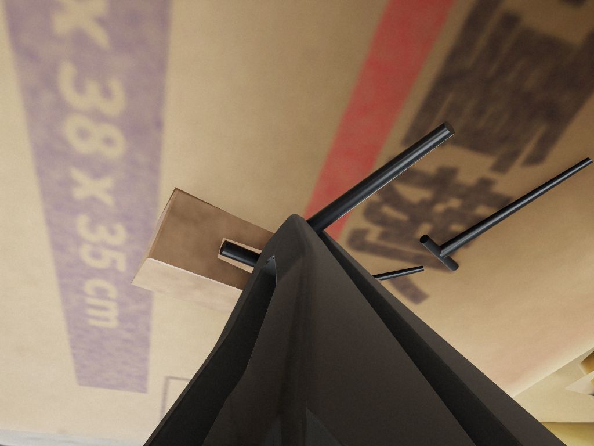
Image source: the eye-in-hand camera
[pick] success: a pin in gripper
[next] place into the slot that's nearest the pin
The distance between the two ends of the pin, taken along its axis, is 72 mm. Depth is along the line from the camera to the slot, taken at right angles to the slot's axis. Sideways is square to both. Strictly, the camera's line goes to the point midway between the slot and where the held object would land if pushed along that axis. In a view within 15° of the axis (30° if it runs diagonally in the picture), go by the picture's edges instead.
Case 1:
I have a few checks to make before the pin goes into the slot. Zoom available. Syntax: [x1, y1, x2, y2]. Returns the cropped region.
[130, 50, 470, 390]
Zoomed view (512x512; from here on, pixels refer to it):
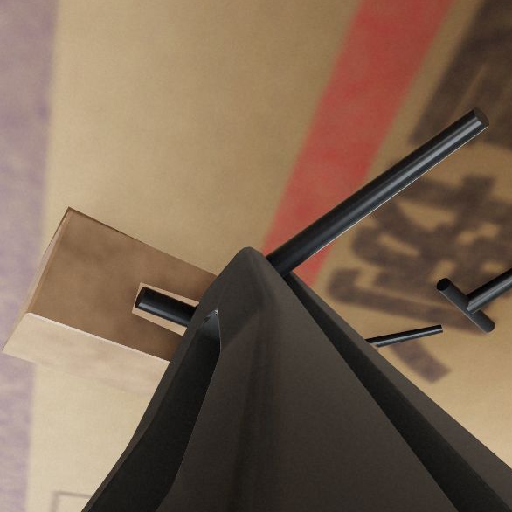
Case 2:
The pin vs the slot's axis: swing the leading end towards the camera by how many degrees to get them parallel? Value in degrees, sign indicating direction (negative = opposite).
0
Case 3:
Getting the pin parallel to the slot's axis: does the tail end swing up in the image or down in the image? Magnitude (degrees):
0 deg
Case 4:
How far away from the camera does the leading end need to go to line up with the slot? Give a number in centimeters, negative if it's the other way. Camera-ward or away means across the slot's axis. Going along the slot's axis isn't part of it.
0.20
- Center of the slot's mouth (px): (201, 322)
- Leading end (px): (194, 324)
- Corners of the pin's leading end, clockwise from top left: (138, 292), (249, 336), (246, 354), (133, 310)
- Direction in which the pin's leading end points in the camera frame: [-0.54, 0.42, 0.73]
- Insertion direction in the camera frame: [-0.54, 0.42, 0.73]
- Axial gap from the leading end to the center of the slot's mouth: 0.04 cm
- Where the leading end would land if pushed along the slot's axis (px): (193, 325)
